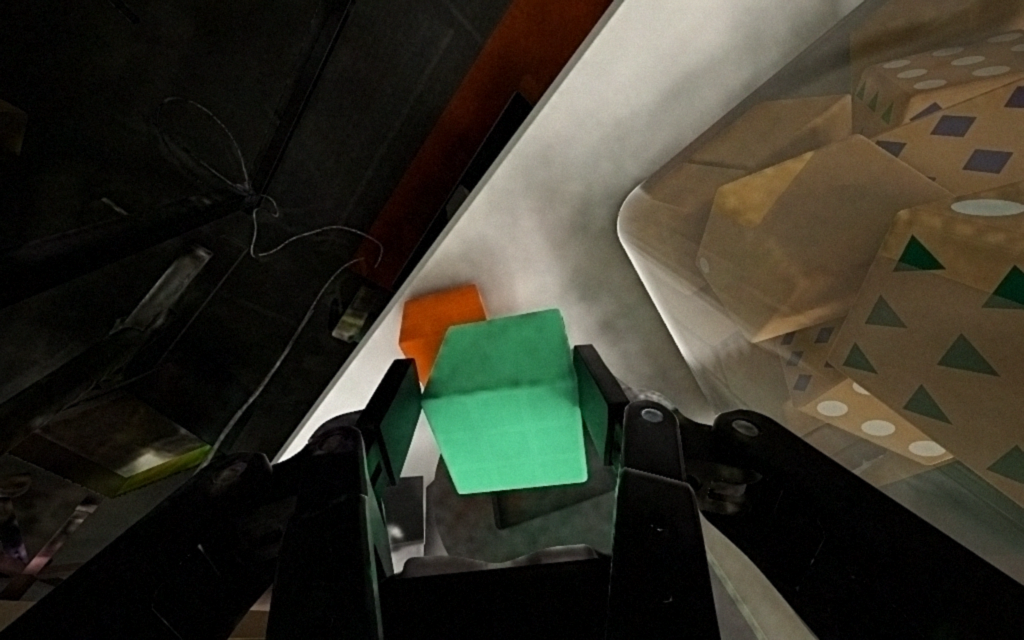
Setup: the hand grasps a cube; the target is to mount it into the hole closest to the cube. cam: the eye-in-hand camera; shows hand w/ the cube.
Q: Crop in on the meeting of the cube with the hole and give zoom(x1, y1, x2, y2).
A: zoom(410, 340, 710, 640)
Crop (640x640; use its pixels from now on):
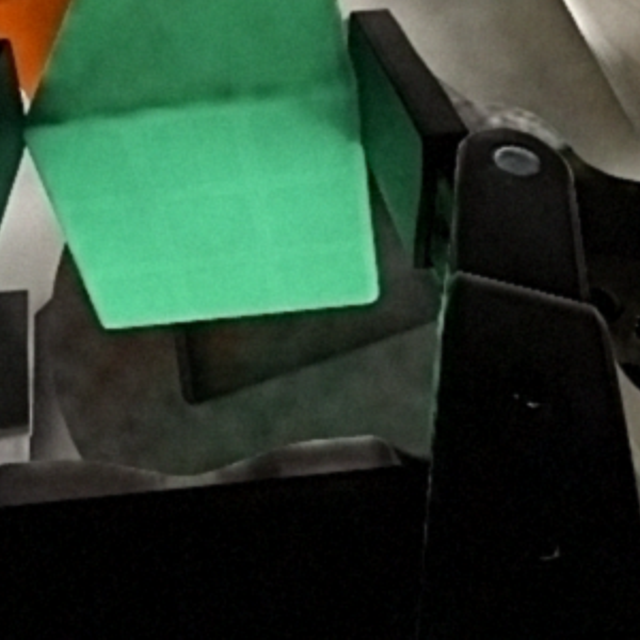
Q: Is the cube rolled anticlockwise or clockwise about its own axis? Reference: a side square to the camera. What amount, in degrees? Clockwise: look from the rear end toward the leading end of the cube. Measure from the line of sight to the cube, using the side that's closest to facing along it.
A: Clockwise, 14 deg
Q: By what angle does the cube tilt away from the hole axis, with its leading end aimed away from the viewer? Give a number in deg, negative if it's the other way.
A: -4
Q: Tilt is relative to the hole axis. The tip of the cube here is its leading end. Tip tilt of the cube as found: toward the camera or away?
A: As found, the tip is tilted 4° toward the camera.
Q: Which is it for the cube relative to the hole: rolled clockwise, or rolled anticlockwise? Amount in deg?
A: Clockwise, 12 deg
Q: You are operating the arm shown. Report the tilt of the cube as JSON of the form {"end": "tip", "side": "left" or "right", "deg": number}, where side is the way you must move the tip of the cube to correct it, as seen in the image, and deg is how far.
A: {"end": "tip", "side": "right", "deg": 5}
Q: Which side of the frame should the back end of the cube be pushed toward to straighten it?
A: Left
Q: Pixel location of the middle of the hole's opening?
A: (283, 242)
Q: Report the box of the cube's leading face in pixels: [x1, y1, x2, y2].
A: [102, 117, 379, 333]
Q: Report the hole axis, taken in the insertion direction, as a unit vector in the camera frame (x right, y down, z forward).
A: [0.27, 0.79, 0.55]
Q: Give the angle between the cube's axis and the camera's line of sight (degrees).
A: 40 deg
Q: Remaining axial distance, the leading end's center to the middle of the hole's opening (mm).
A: 18 mm
